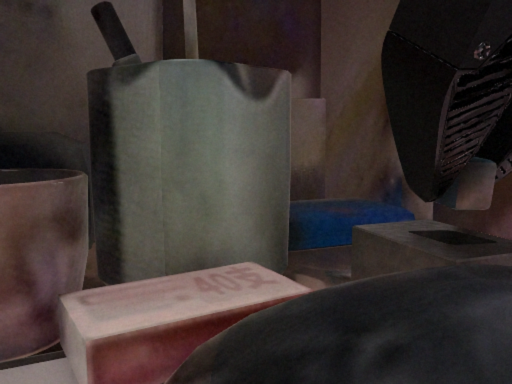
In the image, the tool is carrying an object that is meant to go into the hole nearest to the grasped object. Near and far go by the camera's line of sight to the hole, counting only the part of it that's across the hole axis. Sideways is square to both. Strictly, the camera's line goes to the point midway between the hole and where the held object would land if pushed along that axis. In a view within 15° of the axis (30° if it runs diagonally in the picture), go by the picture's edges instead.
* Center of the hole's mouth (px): (450, 236)
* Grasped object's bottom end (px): (452, 203)
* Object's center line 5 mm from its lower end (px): (454, 188)
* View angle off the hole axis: 78.3°
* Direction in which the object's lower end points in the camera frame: [-0.05, 0.97, 0.23]
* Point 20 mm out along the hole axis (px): (453, 175)
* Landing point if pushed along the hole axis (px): (450, 236)

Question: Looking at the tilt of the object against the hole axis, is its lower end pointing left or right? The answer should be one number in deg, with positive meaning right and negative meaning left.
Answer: -5.1

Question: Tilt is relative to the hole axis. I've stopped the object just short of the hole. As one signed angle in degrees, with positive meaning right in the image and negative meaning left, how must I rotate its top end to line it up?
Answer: -5.1°

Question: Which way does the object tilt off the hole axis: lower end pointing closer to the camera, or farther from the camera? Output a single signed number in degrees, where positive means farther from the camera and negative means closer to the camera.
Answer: 4.4
